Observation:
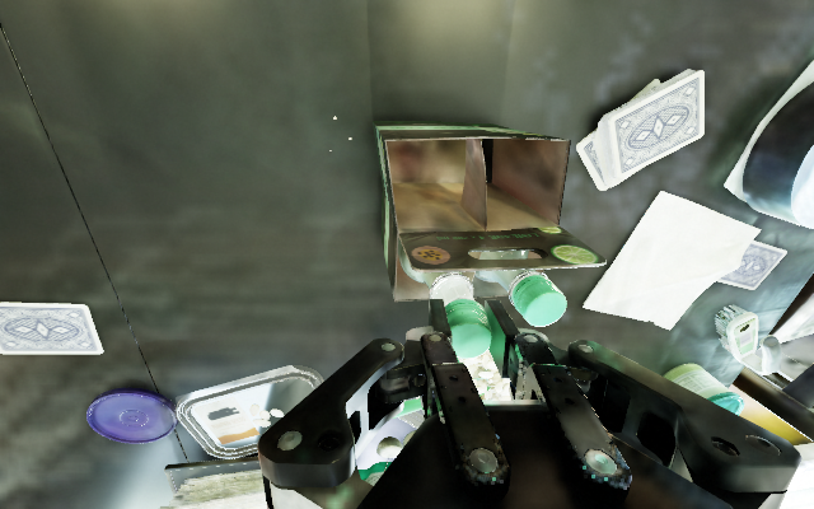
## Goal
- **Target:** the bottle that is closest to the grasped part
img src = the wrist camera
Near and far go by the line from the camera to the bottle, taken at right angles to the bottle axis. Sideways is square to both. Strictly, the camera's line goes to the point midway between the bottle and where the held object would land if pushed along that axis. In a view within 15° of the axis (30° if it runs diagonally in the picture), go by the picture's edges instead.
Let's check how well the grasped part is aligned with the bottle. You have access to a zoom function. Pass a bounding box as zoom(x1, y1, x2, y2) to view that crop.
zoom(420, 260, 550, 390)
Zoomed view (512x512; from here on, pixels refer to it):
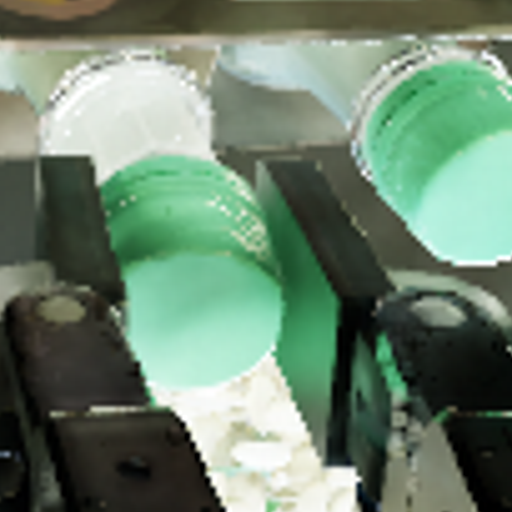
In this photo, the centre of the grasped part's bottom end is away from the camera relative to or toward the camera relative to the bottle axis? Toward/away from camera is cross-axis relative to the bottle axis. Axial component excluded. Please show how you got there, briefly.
Leading end at (169, 227), bottle at (158, 201)
Gap along the axis ≈ 3.5 mm
Pushed straight on, it lands at (161, 212)
Its miss has a component of 10.4 px away from the camera
Scale that way ≈ 5.51 px/mm
Offset = 10.4 / 5.51 = 1.9 mm
Final answer: Away
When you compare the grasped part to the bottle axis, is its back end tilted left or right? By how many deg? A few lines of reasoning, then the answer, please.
Leading end at (169, 227)
10 mm back along its center line: (179, 278)
If it were straight, that would be at (192, 276)
The difference has a component of 12.5 px left
At about 7.72 px/mm, that's 12.5 / 7.72 = 1.6 mm
Its back end leans asin(1.6 / 10) = 9° that way, so its leading end points right
Final answer: 9 degrees left
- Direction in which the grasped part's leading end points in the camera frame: [0.01, -0.49, 0.87]
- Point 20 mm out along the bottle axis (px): (206, 300)
